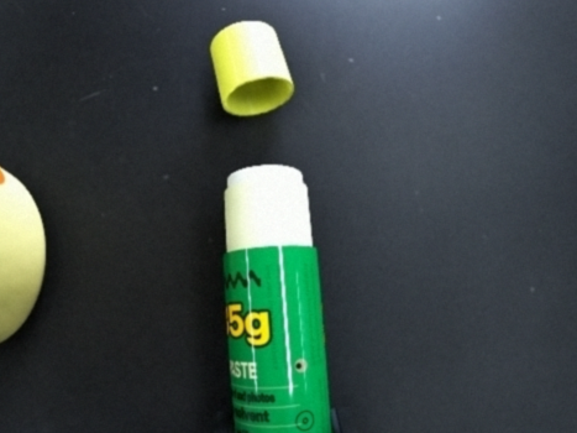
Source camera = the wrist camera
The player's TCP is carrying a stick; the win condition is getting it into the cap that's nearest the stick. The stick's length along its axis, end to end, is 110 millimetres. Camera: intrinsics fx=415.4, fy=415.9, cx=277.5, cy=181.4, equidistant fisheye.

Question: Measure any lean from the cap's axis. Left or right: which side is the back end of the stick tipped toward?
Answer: Left
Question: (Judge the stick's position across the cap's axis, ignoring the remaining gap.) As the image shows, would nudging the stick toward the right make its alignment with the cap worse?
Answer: No
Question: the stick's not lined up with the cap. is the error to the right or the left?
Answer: to the left
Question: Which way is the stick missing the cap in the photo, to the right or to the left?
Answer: It's missing it to the left.
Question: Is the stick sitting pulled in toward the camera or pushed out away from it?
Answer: Pulled in toward the camera, 19.4 mm.
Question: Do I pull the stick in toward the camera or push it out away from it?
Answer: Push it out away from the camera, 19.4 mm.
